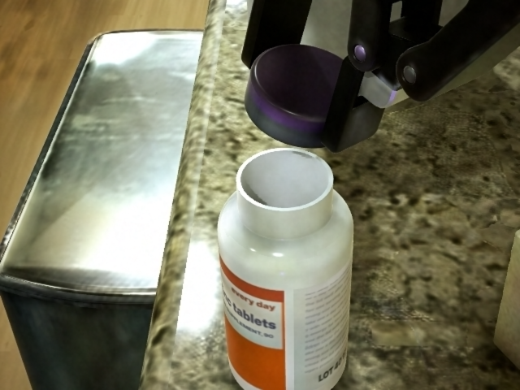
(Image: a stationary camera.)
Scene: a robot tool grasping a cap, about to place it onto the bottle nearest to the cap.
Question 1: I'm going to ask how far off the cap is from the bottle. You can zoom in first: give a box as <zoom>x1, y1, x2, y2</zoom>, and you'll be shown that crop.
<zoom>140, 0, 390, 250</zoom>
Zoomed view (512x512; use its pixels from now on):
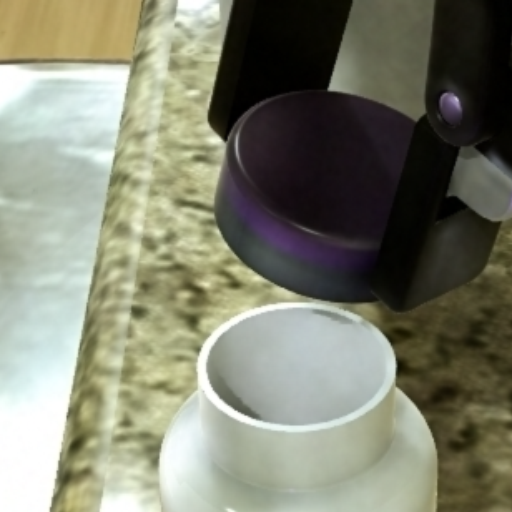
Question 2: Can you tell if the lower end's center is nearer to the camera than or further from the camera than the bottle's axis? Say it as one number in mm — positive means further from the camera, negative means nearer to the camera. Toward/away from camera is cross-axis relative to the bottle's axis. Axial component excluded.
13
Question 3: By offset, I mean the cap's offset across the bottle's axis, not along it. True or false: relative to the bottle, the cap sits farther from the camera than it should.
True
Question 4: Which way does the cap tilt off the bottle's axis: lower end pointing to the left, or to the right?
Left
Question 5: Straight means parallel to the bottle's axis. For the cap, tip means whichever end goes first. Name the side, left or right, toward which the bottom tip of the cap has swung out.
left
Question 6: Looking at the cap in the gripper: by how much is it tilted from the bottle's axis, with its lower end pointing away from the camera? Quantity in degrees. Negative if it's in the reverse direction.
5
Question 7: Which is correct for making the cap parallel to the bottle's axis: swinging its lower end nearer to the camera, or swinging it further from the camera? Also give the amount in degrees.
Nearer, 5°
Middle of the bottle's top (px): (296, 364)
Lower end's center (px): (328, 223)
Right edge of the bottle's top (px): (397, 363)
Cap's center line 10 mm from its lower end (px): (341, 178)
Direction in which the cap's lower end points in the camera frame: [-0.18, 0.68, 0.72]
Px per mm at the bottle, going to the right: 5.9
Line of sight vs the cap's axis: 50°
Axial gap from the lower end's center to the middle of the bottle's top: 20 mm
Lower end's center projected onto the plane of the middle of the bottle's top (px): (328, 314)
